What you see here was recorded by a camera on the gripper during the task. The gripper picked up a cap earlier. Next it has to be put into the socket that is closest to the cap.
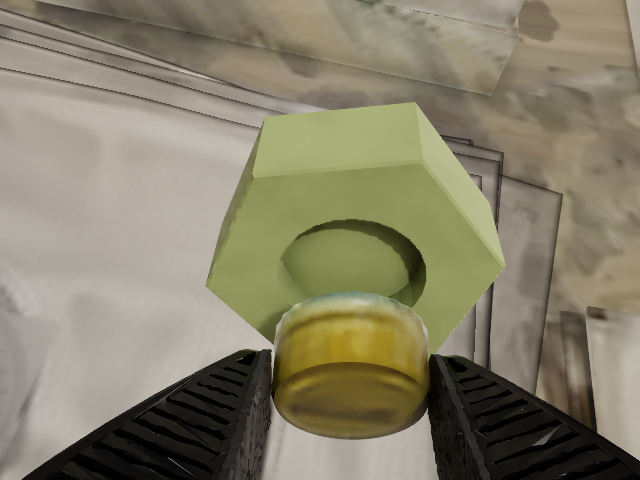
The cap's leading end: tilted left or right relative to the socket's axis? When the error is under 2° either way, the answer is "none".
none
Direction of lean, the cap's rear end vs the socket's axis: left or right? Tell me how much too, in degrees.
right, 1°
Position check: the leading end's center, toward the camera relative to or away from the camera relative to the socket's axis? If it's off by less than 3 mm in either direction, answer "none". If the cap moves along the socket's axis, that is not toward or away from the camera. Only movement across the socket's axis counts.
toward
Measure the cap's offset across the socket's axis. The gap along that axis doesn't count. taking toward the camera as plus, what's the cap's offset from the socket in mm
+4.6 mm
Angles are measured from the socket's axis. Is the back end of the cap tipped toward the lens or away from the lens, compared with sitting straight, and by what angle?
Away from the lens, 8°
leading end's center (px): (350, 338)
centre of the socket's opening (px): (351, 278)
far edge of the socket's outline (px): (350, 329)
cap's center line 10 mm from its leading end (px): (350, 386)
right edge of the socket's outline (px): (426, 279)
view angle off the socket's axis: 43°
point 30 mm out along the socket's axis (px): (349, 390)
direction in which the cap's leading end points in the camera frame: [0.03, -0.73, 0.69]
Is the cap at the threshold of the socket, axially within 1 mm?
no
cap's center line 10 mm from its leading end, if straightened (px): (350, 381)
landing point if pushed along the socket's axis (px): (352, 262)
